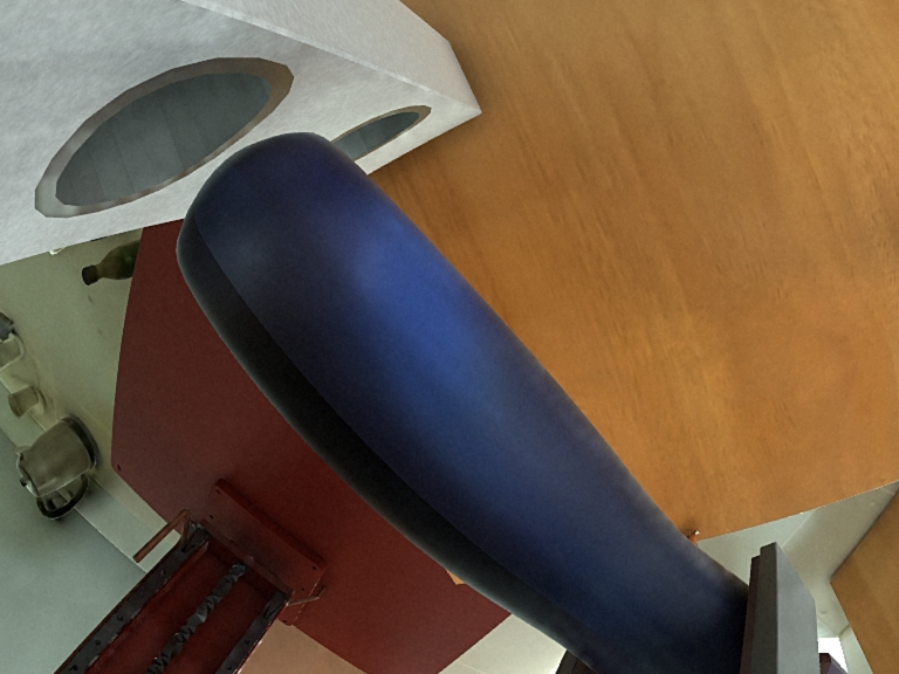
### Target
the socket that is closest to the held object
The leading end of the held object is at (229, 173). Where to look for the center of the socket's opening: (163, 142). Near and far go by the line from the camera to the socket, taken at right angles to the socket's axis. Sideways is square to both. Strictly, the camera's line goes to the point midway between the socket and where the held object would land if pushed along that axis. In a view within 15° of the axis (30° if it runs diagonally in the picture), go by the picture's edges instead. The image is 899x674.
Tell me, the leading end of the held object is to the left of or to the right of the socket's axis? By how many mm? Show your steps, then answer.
Leading end at (229, 173), socket at (163, 142)
Gap along the axis ≈ 8.7 mm
Pushed straight in, it lands at (208, 120)
Its miss has a component of 50.3 px to the right
Scale that way ≈ 6.93 px/mm
Offset = 50.3 / 6.93 = 7.3 mm
So: Right, 7.3 mm

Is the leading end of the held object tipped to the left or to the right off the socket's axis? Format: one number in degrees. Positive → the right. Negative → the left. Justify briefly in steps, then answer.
Leading end at (229, 173)
50 mm back along its center line: (459, 437)
If it were straight, that would be at (395, 480)
The difference has a component of 74.5 px to the right
At about 6.64 px/mm, that's 74.5 / 6.64 = 11.2 mm
Its rear end leans asin(11.2 / 50) = 13° that way, so its leading end points to the left
So: -13
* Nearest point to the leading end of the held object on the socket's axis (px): (184, 197)
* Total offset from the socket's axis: 7.3 mm
